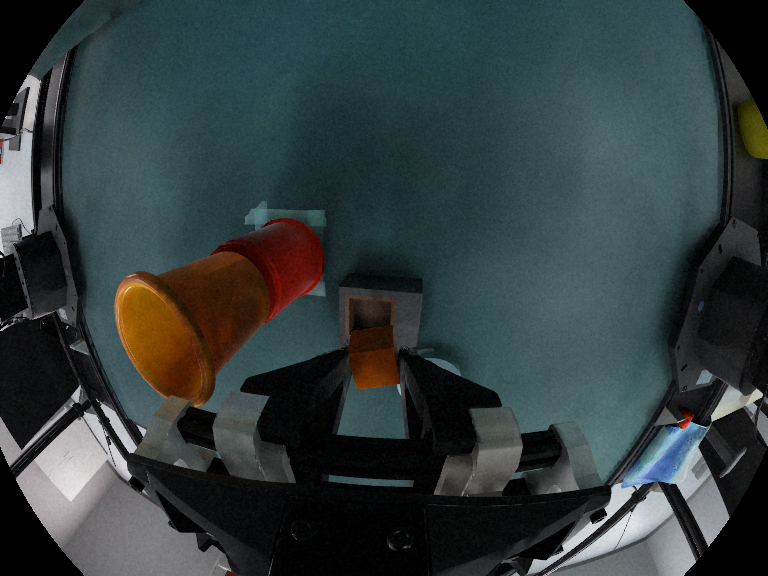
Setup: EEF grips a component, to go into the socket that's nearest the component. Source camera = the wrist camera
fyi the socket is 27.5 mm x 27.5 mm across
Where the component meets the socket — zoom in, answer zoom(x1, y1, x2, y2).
zoom(330, 250, 450, 370)
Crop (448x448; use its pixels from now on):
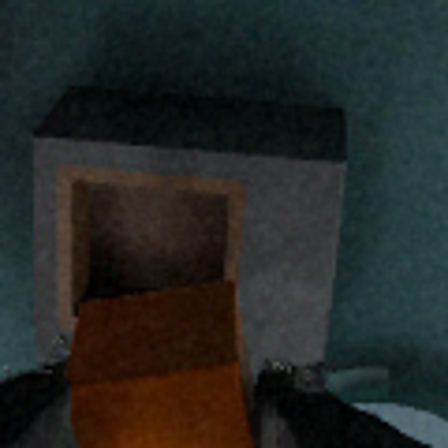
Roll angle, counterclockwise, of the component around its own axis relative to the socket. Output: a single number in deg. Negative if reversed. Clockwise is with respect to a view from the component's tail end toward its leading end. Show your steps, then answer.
Across its leading end, its midline runs from (96, 366) to (246, 344)
Matched to the socket, that would run from (94, 352) to (247, 359)
So it's rolled about 13° counterclockwise
Final answer: 13
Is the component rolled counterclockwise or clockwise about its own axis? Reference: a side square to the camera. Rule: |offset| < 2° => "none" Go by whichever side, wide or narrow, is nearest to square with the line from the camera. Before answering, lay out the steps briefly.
Across its leading end, its midline runs from (96, 366) to (246, 344)
Square to the camera, that would run from (94, 351) to (247, 360)
So it's rolled about 14° counterclockwise
Final answer: Counterclockwise
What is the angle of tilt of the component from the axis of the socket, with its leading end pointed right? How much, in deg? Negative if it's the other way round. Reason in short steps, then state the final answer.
Leading end at (170, 355)
20 mm back along its center line: (166, 428)
If it were straight, that would be at (151, 426)
The difference has a component of 15.3 px right
At about 6.95 px/mm, that's 15.3 / 6.95 = 2.2 mm
Its tail end leans asin(2.2 / 20) = 6° that way, so its leading end points left
Final answer: -6
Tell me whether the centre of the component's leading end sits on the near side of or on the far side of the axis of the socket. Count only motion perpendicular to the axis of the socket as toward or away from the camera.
Far side
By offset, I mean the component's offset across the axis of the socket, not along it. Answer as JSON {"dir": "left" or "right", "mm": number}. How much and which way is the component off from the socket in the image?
{"dir": "right", "mm": 8.7}
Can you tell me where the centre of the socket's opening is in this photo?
(147, 259)
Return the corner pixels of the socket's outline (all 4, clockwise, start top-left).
(71, 179), (229, 194), (220, 334), (71, 318)
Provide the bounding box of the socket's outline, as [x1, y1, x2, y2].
[71, 179, 229, 334]
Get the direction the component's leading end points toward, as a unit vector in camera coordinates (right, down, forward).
[0.00, -0.35, 0.94]
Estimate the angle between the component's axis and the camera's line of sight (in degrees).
32°
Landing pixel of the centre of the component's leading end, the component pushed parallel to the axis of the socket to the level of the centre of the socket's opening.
(188, 293)
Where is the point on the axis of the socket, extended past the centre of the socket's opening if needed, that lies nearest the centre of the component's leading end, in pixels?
(125, 318)
